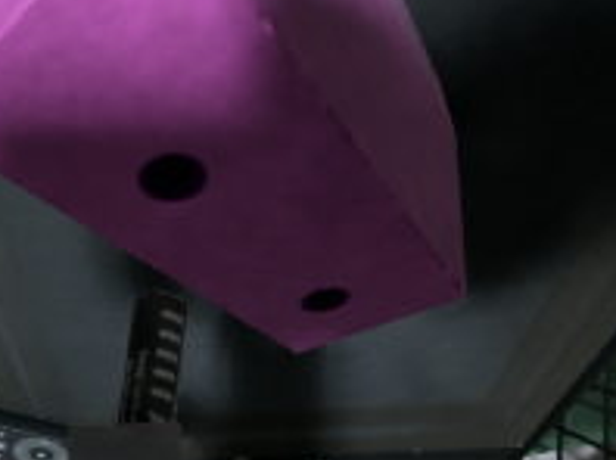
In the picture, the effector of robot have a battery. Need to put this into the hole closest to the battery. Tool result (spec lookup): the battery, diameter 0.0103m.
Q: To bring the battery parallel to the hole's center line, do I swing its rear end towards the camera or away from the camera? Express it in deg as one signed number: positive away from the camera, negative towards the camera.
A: 1
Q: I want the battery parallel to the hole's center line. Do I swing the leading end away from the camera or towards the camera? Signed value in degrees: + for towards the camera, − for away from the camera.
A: 1
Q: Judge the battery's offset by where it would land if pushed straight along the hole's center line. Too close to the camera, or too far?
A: Too close.
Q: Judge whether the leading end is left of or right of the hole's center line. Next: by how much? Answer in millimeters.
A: Left, 3 mm
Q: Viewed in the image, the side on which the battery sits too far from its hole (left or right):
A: Left
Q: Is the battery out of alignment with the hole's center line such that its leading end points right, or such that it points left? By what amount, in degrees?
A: Right, 10°
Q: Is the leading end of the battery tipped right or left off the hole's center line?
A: Right
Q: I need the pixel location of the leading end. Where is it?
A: (162, 304)
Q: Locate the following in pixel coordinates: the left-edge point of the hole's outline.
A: (140, 180)
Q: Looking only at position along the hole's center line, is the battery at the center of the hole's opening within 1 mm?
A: No
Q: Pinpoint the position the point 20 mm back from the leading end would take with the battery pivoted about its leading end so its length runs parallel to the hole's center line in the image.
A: (167, 411)
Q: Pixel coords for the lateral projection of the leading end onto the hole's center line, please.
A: (180, 331)
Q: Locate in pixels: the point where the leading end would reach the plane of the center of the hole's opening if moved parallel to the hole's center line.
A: (154, 136)
